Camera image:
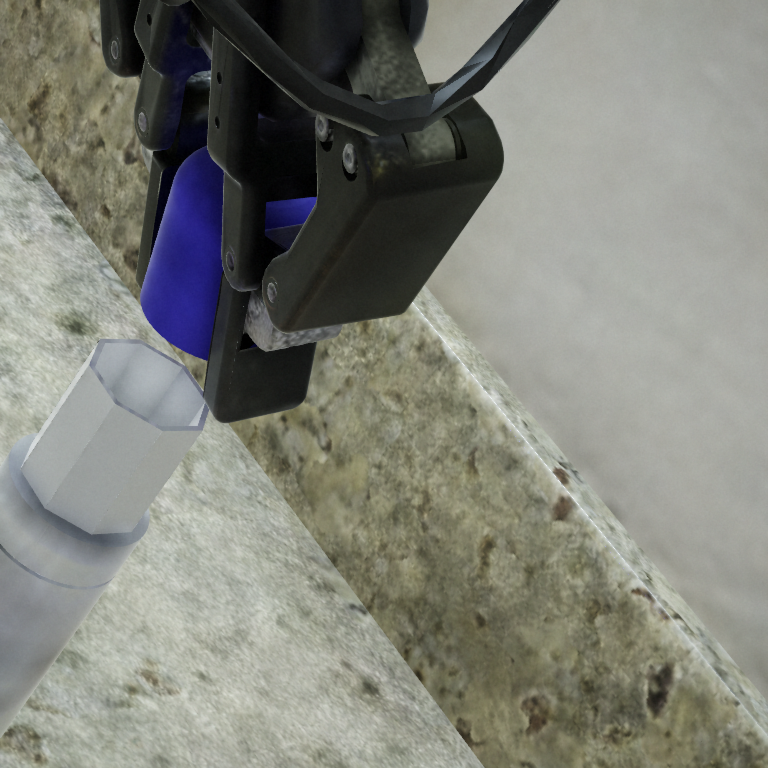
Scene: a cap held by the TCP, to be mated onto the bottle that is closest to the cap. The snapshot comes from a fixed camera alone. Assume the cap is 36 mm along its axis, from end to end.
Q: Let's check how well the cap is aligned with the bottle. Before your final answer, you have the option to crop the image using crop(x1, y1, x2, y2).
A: crop(0, 110, 360, 470)
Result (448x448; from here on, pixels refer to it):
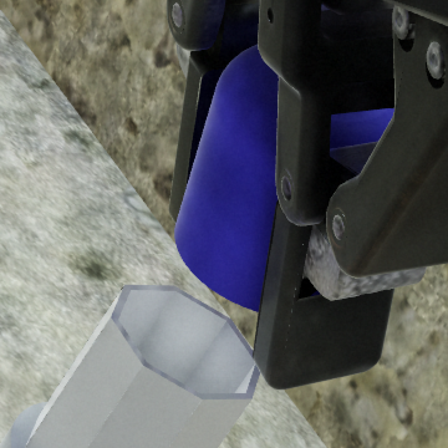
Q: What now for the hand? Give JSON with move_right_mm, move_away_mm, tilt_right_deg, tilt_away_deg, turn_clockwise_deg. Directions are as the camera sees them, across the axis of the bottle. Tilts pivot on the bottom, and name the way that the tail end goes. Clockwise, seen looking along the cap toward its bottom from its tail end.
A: {"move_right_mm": -4.1, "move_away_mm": -5.8, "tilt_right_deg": 14, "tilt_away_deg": 8, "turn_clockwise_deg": 0}
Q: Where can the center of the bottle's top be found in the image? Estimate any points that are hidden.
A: (188, 341)
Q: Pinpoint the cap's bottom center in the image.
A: (276, 252)
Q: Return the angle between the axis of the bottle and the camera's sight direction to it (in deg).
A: 59
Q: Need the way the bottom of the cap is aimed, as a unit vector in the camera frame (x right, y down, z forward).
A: [-0.28, 0.76, 0.59]
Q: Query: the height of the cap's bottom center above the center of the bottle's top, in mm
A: 21.4
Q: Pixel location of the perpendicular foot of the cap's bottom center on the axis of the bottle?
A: (247, 252)
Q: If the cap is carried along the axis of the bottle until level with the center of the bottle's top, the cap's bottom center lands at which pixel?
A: (217, 340)
